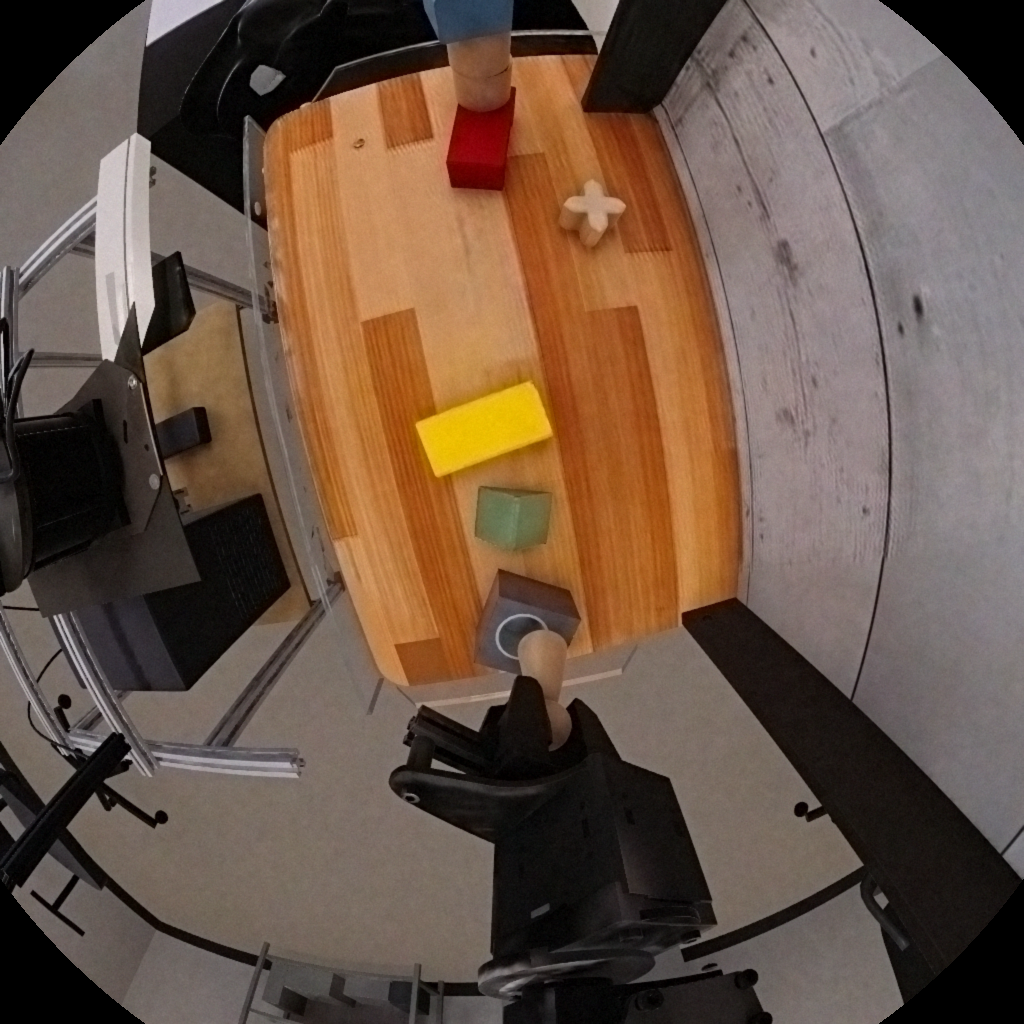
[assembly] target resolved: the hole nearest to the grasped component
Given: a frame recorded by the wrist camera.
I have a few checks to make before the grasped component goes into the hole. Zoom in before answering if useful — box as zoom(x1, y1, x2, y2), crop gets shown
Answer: zoom(460, 580, 620, 740)
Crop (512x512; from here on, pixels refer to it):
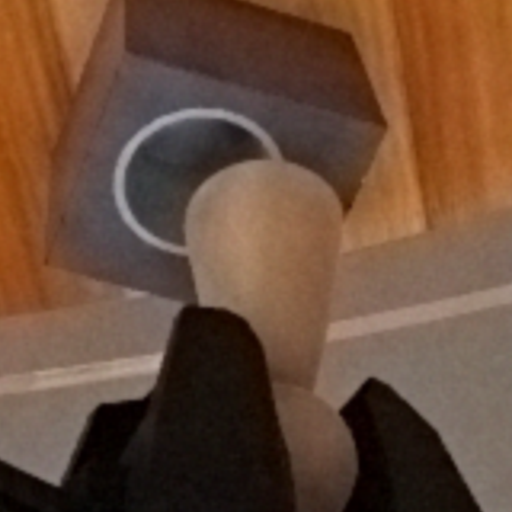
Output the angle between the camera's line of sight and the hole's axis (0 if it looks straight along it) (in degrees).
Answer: 30°
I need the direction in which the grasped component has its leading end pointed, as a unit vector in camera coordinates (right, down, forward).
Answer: [0.04, -0.30, 0.95]
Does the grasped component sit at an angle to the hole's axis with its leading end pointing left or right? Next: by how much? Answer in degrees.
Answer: right, 5°
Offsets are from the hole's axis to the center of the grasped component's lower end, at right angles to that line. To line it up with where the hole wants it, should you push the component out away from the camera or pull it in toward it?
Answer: Push out
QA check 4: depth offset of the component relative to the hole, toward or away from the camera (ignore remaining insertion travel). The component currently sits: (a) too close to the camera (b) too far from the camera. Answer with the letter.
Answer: a
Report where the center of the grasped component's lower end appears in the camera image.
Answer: (264, 224)
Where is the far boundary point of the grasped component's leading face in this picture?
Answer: (273, 285)
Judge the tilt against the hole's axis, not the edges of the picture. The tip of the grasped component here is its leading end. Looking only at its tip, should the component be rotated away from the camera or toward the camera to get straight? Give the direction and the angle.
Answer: Away from the camera, 3°
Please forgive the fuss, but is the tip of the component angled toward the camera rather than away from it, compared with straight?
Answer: Yes
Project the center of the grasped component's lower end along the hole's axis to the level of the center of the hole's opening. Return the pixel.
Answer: (252, 165)
